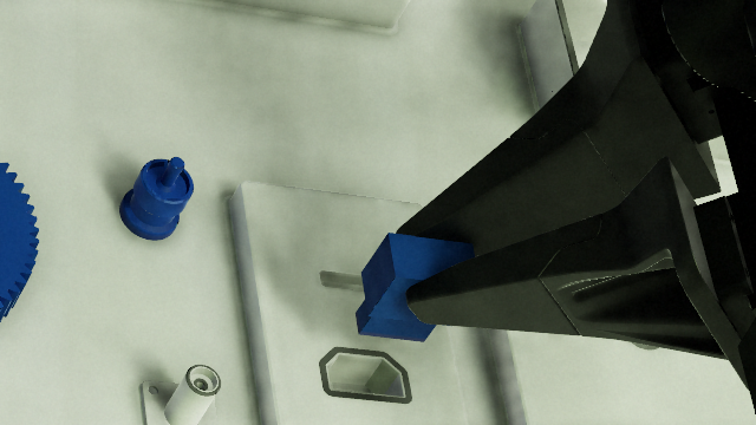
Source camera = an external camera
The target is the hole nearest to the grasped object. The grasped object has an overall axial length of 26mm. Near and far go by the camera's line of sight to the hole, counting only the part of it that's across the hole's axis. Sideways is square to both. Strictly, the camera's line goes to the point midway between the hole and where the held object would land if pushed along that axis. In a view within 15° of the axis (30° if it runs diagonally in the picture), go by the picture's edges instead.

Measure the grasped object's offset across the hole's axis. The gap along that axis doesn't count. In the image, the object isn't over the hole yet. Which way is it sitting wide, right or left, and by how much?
Left, 2 mm

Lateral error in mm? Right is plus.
-2 mm

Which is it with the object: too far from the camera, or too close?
Too far from the camera, 1 mm.

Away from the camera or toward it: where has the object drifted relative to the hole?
Away from it
